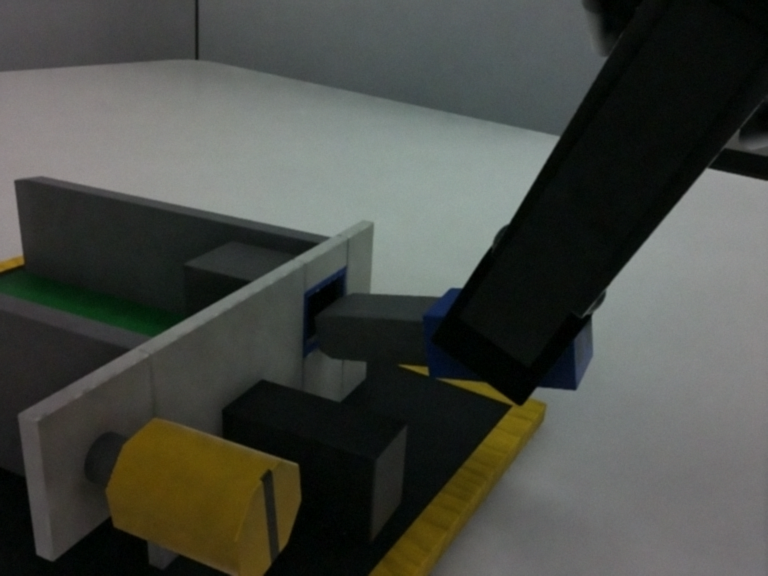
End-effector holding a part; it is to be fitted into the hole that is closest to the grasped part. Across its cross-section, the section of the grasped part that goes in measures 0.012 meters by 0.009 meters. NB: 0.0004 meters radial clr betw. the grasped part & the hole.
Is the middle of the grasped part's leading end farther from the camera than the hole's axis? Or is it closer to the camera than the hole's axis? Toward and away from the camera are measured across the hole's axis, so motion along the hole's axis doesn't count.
closer
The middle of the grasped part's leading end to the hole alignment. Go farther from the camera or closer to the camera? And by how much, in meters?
farther, 0.0021 m
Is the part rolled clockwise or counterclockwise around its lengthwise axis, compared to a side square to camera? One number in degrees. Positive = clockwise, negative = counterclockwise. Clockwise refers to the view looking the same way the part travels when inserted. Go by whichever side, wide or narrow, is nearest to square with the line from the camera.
-24
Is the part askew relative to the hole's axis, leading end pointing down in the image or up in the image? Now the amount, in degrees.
down, 9°
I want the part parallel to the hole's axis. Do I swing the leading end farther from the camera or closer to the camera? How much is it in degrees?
closer, 5°
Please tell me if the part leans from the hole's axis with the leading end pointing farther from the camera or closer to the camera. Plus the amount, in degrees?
farther, 5°
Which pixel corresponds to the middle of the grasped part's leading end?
(328, 324)
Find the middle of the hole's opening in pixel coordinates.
(325, 311)
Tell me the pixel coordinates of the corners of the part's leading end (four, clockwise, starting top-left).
(311, 315), (339, 295), (344, 332), (318, 354)
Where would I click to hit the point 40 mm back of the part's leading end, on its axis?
(531, 337)
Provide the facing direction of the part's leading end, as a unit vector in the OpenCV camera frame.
[-0.90, -0.04, 0.43]
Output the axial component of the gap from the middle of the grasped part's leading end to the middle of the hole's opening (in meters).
0.0024 m
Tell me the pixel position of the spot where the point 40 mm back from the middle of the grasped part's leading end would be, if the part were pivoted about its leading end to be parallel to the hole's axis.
(529, 375)
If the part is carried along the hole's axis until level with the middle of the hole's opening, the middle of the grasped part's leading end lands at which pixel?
(318, 321)
